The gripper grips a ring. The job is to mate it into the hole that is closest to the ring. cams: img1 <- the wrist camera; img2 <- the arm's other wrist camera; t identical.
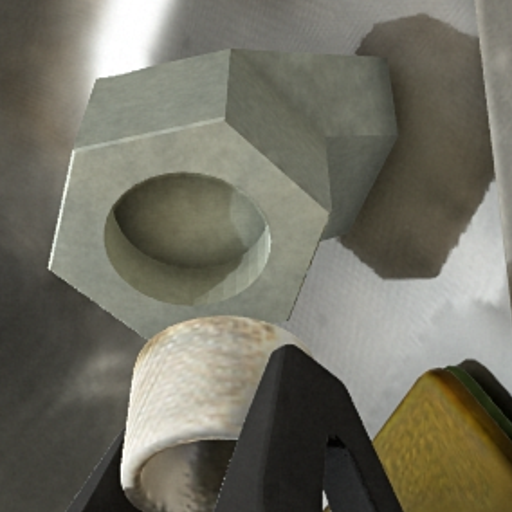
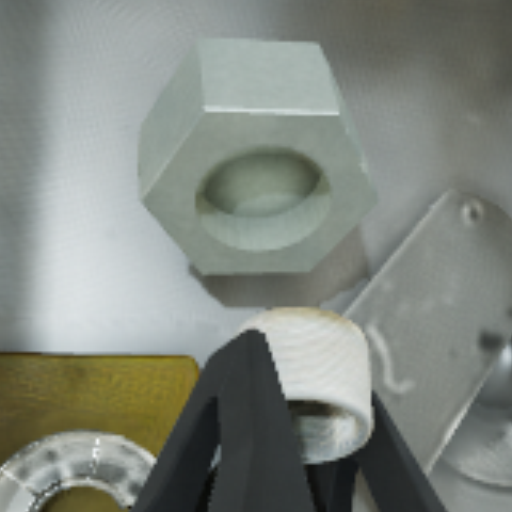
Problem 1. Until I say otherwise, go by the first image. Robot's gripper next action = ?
Swing the ring's back end 9° closer to the camera, pivoting on its leading end. Shift the ring 9 mm left and 3 mm farther from the camera. Then slide it straight in.
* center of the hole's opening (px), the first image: [187, 242]
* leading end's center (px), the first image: [226, 373]
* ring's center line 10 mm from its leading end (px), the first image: [224, 426]
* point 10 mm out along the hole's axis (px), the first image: [183, 274]
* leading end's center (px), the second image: [299, 348]
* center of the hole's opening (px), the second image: [264, 202]
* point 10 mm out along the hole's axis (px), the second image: [268, 231]
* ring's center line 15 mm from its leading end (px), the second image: [297, 409]
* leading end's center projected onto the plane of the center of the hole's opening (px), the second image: [278, 227]
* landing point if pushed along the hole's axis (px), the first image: [233, 234]
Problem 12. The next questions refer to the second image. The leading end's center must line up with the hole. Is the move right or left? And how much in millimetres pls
2 mm left
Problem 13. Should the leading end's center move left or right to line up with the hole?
left
